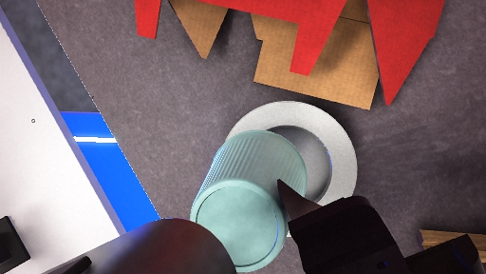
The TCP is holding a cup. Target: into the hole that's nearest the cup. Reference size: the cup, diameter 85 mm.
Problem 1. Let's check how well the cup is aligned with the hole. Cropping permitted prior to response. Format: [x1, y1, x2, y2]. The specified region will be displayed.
[150, 4, 420, 274]
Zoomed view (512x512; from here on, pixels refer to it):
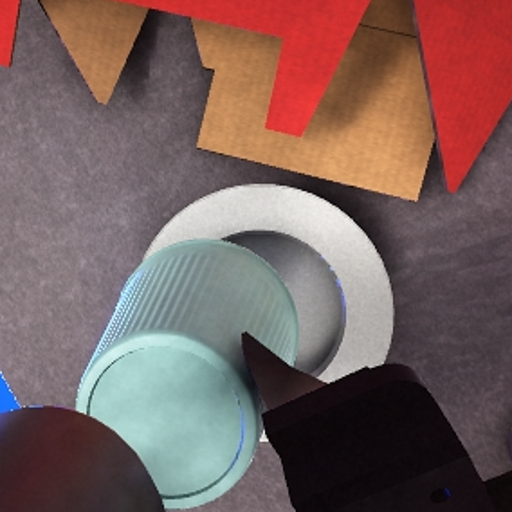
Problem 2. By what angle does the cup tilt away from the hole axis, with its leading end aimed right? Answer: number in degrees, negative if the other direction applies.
2.1
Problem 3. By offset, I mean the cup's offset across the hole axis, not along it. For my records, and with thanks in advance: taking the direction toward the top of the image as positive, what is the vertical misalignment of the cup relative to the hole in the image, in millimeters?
-2 mm
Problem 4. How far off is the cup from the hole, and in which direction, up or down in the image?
2 mm down
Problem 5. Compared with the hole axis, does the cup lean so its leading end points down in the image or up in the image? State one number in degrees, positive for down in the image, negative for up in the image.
-4.1
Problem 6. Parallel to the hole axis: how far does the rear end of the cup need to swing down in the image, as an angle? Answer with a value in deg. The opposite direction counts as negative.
-4.1
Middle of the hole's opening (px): [259, 314]
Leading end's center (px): [205, 329]
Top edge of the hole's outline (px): [259, 229]
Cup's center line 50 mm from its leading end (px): [190, 363]
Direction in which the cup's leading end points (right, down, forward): [0.16, -0.13, 0.98]
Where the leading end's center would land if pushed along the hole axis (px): [210, 317]
